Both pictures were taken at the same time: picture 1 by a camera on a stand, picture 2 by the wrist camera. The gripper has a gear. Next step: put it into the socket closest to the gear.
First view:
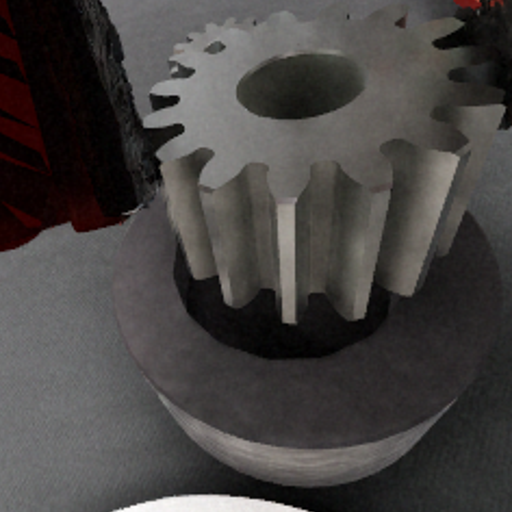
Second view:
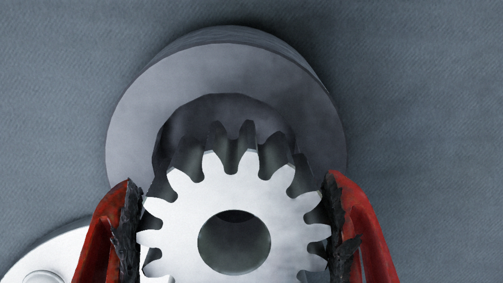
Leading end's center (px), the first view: (299, 215)
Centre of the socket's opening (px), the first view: (279, 256)
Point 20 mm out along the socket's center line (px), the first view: (276, 189)
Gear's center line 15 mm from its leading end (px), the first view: (299, 145)
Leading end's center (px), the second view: (235, 196)
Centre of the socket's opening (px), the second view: (226, 164)
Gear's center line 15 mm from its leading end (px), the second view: (234, 221)
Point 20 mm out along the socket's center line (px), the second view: (224, 195)
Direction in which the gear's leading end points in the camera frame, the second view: [-0.02, -0.29, 0.96]
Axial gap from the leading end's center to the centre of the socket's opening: 15 mm
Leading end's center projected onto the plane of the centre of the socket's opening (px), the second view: (236, 173)
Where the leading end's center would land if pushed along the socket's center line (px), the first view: (298, 264)

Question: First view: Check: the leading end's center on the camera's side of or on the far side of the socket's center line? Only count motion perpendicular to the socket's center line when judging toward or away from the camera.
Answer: Camera's side

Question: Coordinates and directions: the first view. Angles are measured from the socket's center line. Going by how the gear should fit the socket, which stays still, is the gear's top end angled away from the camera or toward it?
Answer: The top end is angled 3 degrees away from the camera.

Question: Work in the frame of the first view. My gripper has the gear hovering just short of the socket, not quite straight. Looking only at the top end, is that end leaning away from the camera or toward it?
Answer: Away from the camera.

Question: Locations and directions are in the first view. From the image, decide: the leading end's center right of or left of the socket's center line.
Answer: Right

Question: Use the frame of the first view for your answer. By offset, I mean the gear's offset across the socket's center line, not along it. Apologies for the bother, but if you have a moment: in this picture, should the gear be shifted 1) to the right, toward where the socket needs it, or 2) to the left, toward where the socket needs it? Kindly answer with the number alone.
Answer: 2
